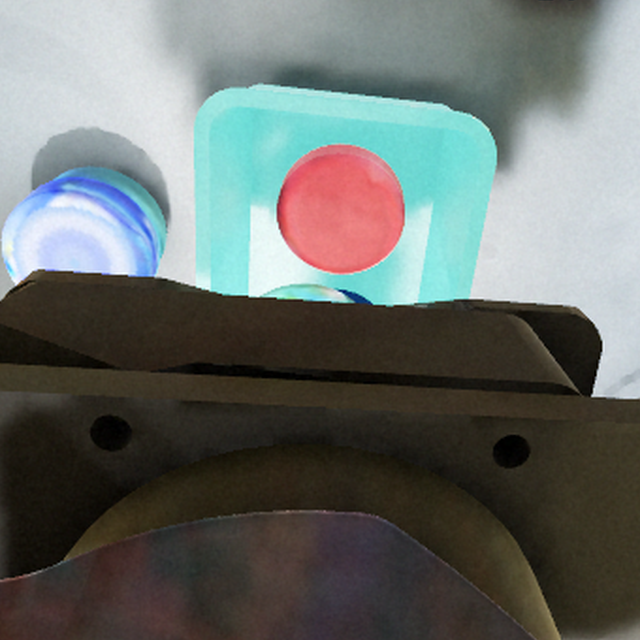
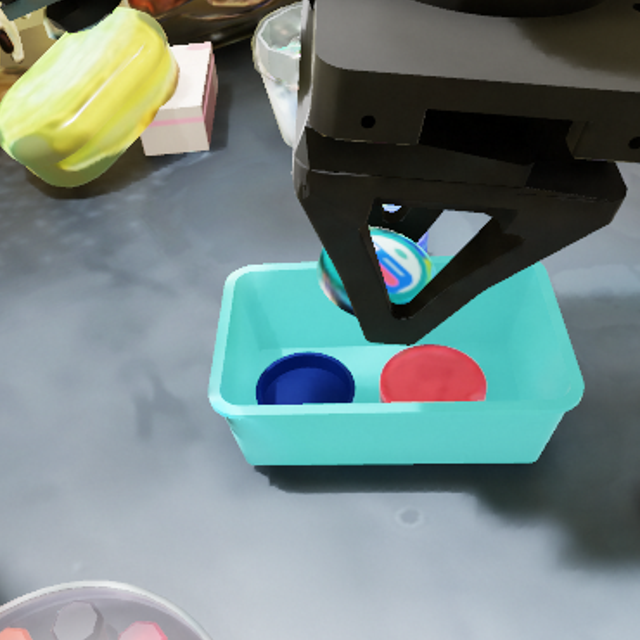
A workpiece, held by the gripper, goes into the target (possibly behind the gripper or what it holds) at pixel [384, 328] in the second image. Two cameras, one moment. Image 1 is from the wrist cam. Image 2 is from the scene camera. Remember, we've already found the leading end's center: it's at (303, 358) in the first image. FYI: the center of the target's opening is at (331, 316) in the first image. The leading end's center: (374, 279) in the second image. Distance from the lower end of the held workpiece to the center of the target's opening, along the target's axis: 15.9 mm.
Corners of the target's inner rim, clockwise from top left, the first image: (209, 102), (486, 133), (422, 475), (211, 457)
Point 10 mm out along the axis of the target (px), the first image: (329, 336)
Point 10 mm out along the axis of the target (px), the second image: (385, 304)
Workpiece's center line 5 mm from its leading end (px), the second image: (379, 267)
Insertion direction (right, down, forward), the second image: [0.12, 0.71, 0.70]
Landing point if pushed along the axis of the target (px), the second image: (374, 316)
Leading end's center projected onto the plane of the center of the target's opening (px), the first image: (309, 323)

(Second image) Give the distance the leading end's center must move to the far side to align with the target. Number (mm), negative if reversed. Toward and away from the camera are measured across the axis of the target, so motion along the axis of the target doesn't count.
-5.3

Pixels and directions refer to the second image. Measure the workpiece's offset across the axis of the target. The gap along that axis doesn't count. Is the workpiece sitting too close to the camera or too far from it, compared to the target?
Too far

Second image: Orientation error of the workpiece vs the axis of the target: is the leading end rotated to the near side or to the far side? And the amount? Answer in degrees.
Far side, 3°

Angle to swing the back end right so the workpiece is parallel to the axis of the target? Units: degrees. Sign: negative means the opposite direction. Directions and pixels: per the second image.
-16

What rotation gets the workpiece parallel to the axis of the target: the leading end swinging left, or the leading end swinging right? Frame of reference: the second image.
Right
